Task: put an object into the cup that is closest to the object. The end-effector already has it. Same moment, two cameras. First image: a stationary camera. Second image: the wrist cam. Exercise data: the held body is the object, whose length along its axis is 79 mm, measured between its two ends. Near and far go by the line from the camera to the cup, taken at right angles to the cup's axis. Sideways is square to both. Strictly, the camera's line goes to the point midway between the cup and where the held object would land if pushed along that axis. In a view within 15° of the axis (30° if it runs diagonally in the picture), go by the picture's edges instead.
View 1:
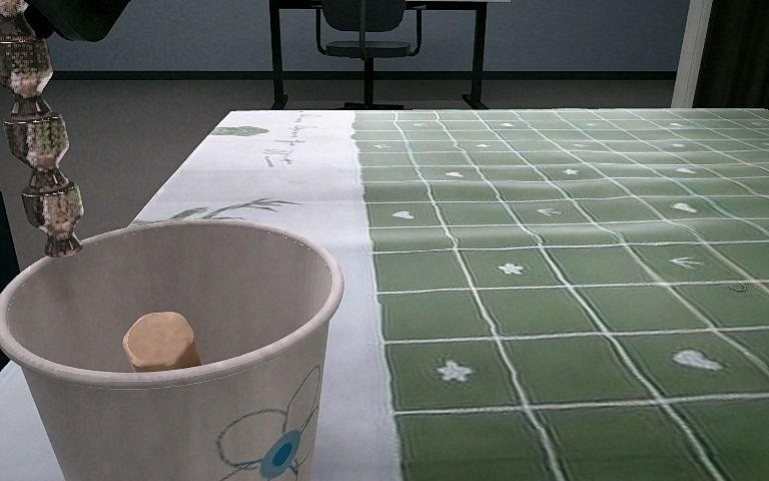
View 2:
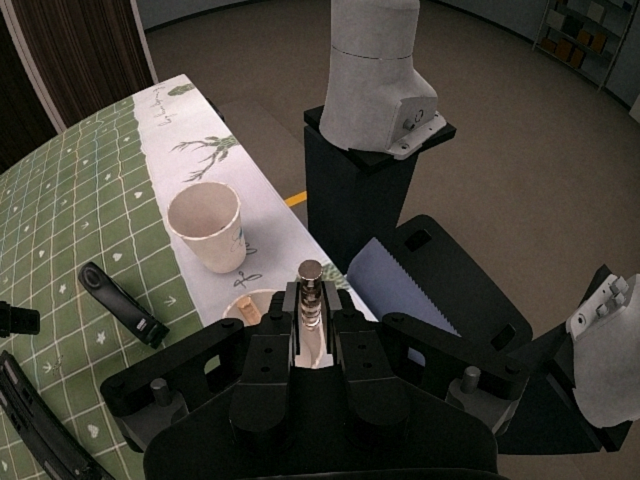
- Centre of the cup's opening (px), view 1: (182, 277)
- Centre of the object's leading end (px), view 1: (64, 251)
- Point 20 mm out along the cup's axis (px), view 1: (172, 191)
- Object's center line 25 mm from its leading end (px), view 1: (40, 146)
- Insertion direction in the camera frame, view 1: [-0.01, 0.93, 0.38]
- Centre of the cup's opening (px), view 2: (268, 336)
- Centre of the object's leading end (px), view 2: (311, 326)
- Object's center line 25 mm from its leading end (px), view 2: (311, 313)
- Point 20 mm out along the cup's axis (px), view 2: (263, 327)
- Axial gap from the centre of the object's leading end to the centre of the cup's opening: 2.6 mm
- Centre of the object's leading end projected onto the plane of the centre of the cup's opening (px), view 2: (311, 327)
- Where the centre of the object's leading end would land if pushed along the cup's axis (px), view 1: (66, 261)
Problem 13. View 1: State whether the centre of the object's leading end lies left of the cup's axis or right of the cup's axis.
Left
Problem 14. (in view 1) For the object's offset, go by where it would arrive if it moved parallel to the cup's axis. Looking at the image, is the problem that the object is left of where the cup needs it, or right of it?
It's left of it.
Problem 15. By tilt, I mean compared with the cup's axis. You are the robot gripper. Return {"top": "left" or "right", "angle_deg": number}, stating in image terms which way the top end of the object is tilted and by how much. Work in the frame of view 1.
{"top": "left", "angle_deg": 2}
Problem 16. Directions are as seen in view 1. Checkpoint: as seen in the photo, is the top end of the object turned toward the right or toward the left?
left
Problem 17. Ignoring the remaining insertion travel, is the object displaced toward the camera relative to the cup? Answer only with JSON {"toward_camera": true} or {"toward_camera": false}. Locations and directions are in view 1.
{"toward_camera": false}
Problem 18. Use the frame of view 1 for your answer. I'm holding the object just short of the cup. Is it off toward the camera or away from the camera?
It's off away from the camera.
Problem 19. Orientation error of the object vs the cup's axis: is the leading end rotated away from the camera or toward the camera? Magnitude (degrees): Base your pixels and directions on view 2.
1° toward
